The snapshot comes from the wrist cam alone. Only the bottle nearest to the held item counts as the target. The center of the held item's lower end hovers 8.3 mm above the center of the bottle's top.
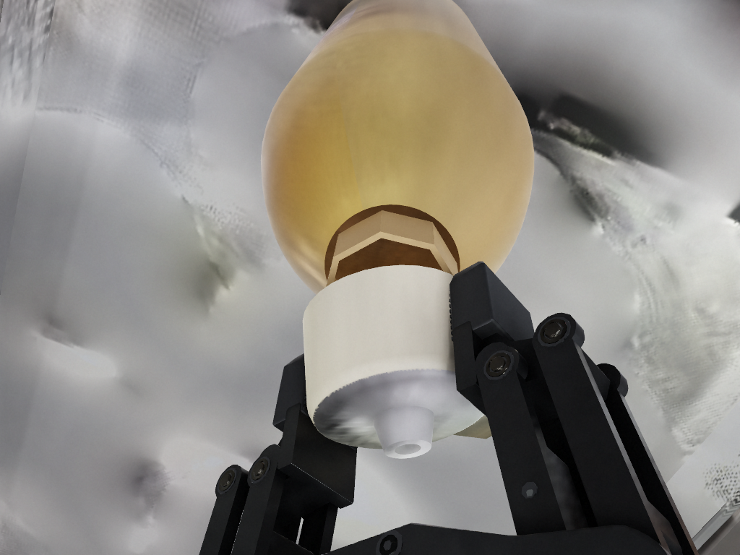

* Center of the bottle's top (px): (390, 295)
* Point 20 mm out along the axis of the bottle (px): (388, 343)
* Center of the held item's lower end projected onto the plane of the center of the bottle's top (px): (389, 295)
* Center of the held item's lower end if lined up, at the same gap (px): (390, 313)
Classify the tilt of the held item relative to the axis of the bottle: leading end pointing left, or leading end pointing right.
Left
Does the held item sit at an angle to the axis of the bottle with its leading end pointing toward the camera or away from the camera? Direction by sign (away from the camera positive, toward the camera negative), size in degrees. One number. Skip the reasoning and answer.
-26
